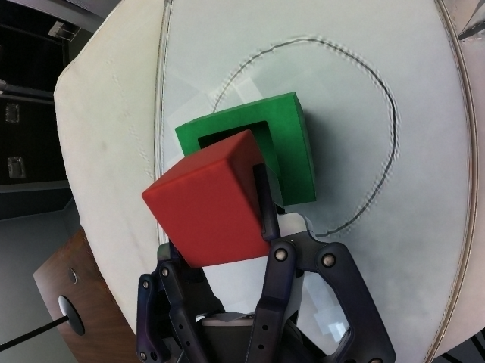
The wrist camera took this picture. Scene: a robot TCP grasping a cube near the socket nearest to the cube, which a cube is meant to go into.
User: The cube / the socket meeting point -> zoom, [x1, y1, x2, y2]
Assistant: [170, 80, 330, 240]
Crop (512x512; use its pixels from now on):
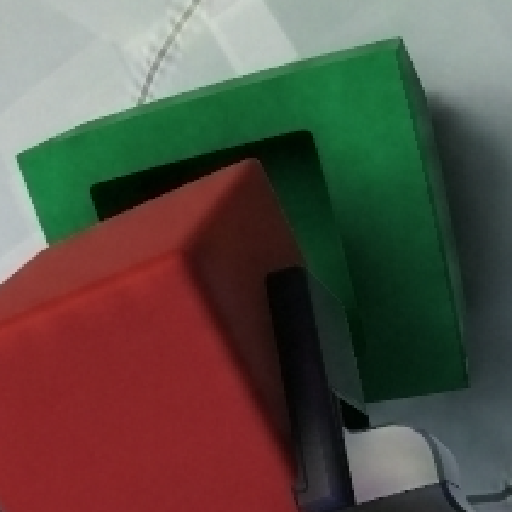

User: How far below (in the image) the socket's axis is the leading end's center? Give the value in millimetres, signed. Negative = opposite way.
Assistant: +2.2

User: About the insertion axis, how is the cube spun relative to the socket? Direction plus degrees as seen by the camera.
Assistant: CCW 9°

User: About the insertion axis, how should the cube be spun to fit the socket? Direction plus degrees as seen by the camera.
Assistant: CW 9°
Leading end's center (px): (199, 316)
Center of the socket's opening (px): (228, 269)
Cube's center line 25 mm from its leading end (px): (162, 379)
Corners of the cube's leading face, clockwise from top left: (40, 249), (258, 152), (363, 385), (152, 445)
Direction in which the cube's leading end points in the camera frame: [0.21, -0.44, 0.87]
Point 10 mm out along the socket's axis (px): (216, 287)
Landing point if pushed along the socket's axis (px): (223, 278)
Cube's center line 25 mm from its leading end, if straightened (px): (159, 377)
